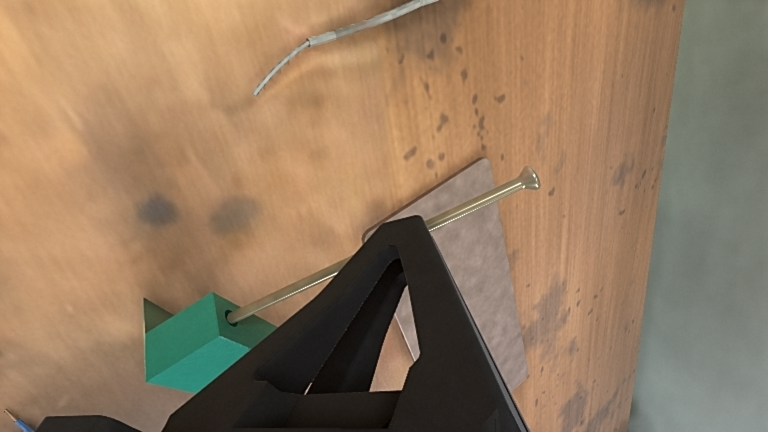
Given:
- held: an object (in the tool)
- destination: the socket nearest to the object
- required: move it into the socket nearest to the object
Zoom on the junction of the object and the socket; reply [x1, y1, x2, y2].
[190, 250, 290, 350]
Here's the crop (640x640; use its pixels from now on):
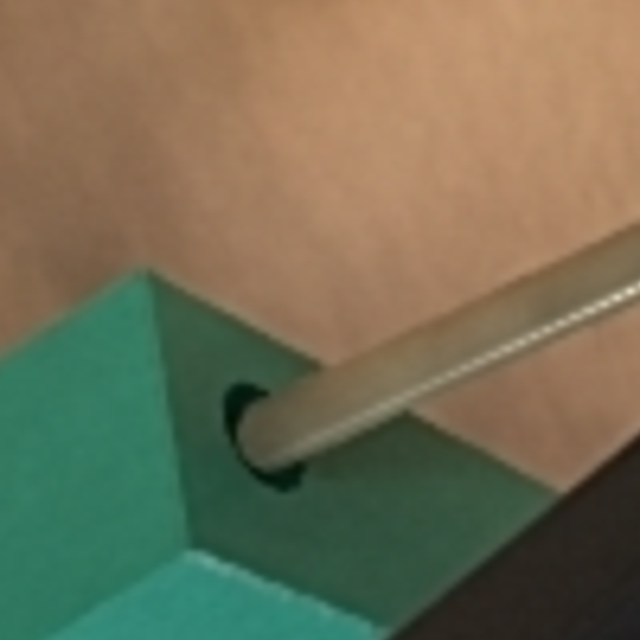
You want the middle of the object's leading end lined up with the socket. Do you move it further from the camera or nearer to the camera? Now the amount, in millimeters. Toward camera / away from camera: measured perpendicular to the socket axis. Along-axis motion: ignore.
Further, 2 mm
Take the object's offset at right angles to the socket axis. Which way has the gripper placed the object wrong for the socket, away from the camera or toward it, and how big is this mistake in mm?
Toward the camera, 2 mm.
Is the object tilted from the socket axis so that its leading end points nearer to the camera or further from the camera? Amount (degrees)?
Further, 10°
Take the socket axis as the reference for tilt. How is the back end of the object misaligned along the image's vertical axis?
Tilted down
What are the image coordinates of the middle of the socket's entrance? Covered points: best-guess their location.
[264, 436]
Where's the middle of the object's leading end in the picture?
[257, 440]
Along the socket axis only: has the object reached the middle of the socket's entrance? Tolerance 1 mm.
Yes
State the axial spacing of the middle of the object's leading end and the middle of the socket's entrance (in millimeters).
0 mm
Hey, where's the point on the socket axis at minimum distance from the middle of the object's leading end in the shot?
[271, 431]
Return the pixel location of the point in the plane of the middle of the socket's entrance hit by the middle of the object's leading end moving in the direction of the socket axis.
[249, 445]
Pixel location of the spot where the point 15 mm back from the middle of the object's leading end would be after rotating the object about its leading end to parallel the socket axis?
[485, 297]
